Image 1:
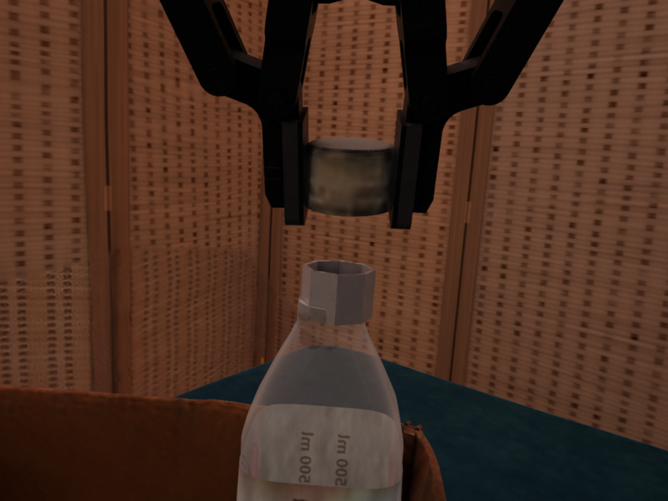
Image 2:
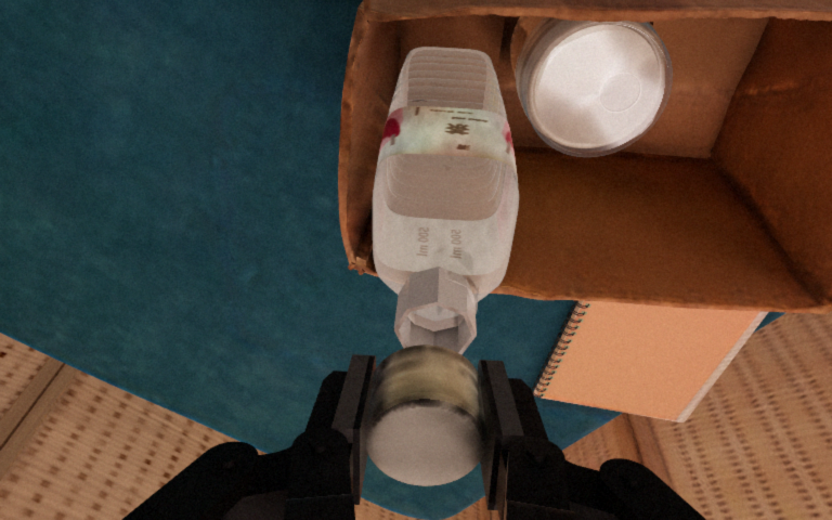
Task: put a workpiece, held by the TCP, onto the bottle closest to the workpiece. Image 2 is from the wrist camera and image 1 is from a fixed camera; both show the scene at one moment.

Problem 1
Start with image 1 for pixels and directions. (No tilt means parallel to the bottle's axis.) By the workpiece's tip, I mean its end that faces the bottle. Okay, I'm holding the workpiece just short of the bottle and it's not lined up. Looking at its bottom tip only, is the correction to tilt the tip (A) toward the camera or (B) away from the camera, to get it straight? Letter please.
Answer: A

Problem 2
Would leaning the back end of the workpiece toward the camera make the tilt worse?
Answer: Yes

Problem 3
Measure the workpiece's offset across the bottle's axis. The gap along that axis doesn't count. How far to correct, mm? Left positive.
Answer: 2.1 mm

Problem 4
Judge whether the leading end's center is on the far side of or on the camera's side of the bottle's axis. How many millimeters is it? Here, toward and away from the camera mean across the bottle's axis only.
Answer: Far side, 0.7 mm

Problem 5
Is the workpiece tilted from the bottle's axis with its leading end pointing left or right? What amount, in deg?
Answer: Right, 2°
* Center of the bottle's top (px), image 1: [338, 267]
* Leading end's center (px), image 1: [348, 204]
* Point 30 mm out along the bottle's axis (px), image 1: [344, 183]
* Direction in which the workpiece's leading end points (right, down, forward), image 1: [-0.03, 0.94, 0.34]
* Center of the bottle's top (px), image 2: [435, 332]
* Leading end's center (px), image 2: [425, 390]
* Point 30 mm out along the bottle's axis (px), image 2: [432, 409]
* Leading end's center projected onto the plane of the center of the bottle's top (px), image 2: [428, 333]
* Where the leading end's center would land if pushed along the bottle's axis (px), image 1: [344, 267]

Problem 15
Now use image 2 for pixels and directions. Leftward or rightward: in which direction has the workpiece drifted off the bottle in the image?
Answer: Leftward

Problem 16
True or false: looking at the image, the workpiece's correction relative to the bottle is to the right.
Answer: True

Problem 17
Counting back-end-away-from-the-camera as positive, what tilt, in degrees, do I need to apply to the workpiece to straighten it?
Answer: 10 degrees
